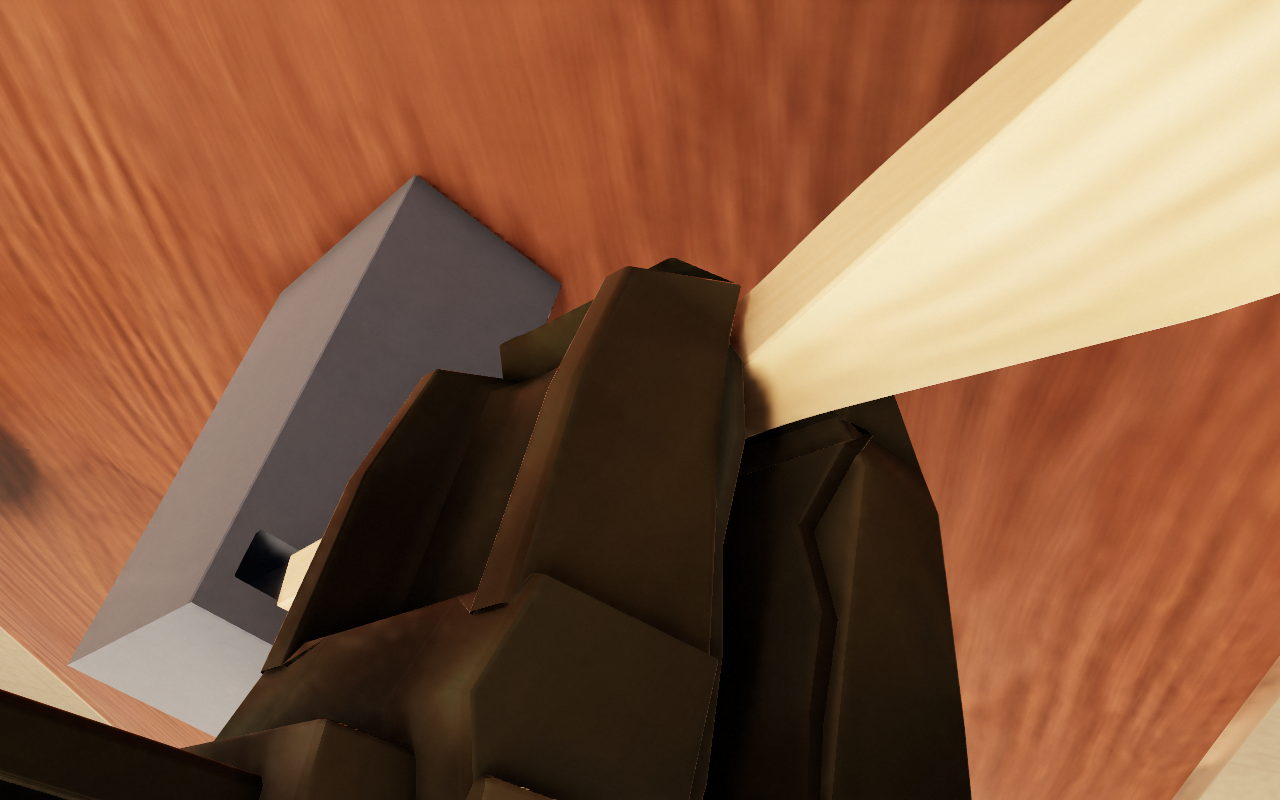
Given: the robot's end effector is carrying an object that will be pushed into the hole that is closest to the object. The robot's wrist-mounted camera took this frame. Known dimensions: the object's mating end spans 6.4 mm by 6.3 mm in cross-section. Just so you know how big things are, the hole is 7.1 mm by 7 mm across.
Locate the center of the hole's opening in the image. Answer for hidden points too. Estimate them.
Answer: (270, 565)
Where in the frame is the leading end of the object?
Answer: (309, 590)
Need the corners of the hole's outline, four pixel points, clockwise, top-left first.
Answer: (258, 527), (305, 554), (282, 602), (233, 576)
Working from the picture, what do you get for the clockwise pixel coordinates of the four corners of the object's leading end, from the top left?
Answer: (289, 554), (342, 574), (328, 626), (274, 607)
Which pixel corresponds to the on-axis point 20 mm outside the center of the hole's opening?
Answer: (341, 529)
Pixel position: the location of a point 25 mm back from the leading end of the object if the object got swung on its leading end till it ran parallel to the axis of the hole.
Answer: (427, 537)
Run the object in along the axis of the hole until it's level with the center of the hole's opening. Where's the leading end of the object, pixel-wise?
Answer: (213, 633)
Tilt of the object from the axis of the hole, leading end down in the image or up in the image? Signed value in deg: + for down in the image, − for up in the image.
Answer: 0.9
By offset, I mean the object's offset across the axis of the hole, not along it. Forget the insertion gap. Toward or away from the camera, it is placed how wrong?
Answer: Too much toward the camera
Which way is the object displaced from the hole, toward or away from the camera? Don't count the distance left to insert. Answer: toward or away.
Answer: toward
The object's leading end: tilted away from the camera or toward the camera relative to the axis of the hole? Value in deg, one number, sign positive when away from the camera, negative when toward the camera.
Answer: -1.9
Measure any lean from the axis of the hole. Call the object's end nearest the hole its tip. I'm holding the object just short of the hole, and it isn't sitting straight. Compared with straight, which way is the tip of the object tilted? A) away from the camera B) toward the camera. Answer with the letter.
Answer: B
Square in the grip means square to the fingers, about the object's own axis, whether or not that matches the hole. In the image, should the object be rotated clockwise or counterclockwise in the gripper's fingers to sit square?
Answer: clockwise
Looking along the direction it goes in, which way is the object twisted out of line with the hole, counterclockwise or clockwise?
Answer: It's twisted 9.1° counterclockwise out of line.
